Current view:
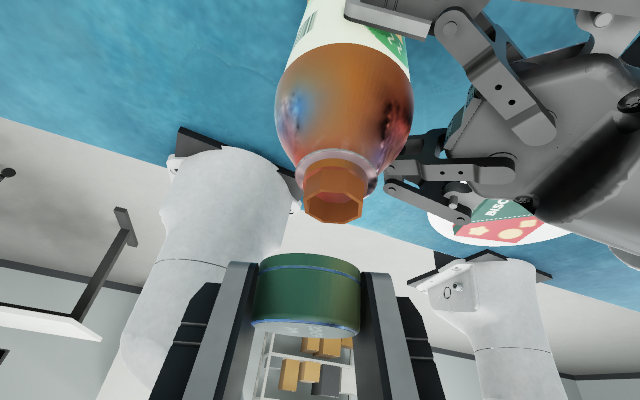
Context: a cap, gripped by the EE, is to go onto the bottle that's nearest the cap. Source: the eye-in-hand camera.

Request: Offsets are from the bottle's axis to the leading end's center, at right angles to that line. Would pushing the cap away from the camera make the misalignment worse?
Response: No
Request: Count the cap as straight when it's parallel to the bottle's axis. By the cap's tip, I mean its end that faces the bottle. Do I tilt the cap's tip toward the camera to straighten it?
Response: No.
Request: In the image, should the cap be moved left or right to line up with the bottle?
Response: Right
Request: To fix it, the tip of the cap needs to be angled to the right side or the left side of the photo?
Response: It needs to be angled to the right side.
